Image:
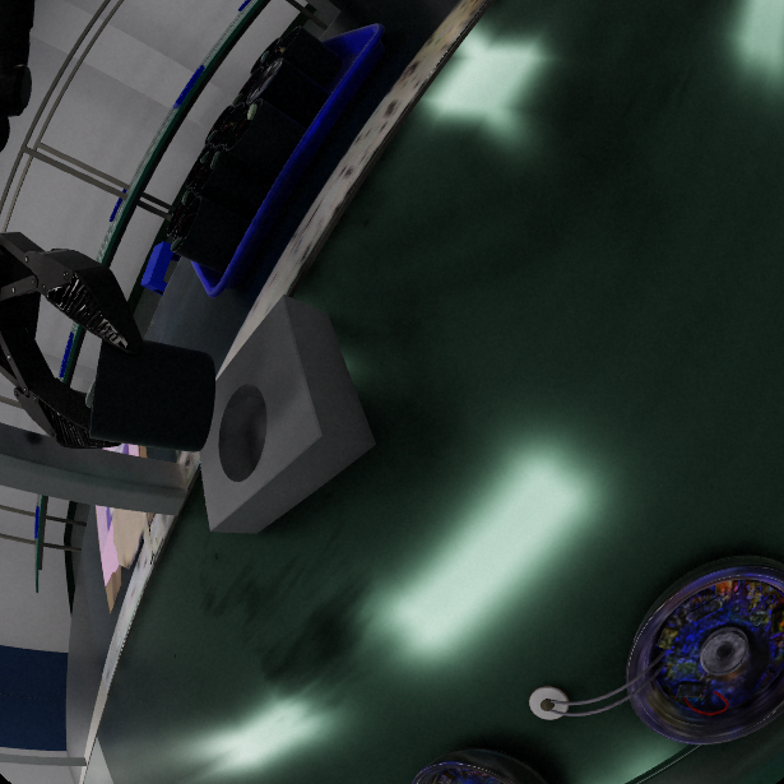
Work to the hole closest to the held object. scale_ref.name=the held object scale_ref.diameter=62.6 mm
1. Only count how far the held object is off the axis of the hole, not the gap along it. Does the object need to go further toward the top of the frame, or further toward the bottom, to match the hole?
Further toward the bottom
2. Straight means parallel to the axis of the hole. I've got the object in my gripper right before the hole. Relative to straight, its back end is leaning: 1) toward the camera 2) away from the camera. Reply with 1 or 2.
2
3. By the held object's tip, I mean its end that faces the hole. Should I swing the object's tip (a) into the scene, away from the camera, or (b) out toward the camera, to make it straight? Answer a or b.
a
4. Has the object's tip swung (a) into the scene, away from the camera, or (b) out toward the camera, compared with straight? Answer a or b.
b
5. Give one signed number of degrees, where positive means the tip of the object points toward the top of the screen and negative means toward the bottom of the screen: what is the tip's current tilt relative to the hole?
5
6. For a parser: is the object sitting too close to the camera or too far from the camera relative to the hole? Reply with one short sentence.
It is too far from the camera.
